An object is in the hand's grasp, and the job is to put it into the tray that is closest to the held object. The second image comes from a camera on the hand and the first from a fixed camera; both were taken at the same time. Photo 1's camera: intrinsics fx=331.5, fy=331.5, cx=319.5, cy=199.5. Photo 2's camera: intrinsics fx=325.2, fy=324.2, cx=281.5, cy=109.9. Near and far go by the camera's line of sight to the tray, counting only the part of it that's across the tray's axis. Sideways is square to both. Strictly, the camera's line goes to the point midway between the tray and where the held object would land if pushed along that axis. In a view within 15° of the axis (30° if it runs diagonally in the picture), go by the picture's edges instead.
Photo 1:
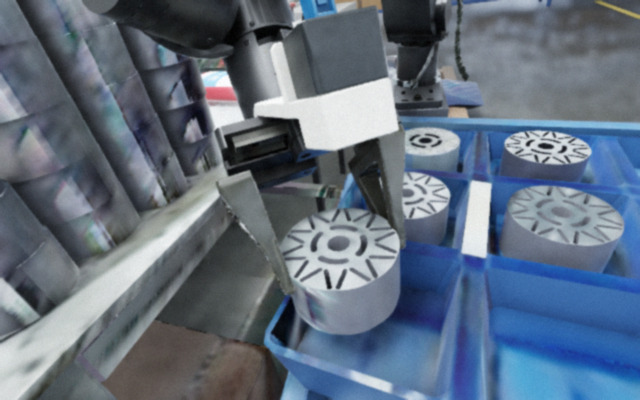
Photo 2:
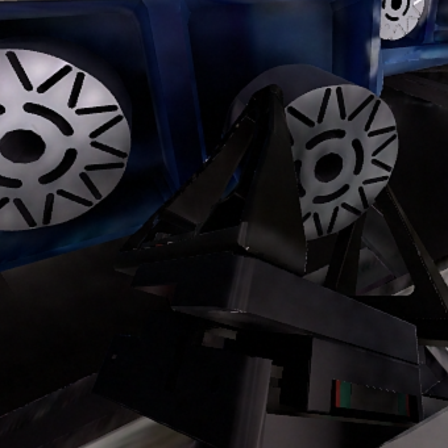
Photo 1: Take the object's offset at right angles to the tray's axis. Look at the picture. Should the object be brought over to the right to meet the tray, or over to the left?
right

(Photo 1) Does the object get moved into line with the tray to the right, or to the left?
right

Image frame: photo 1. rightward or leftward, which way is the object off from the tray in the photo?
leftward

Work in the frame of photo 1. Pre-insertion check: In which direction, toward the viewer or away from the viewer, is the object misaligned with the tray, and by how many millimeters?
Away from the viewer, 9 mm
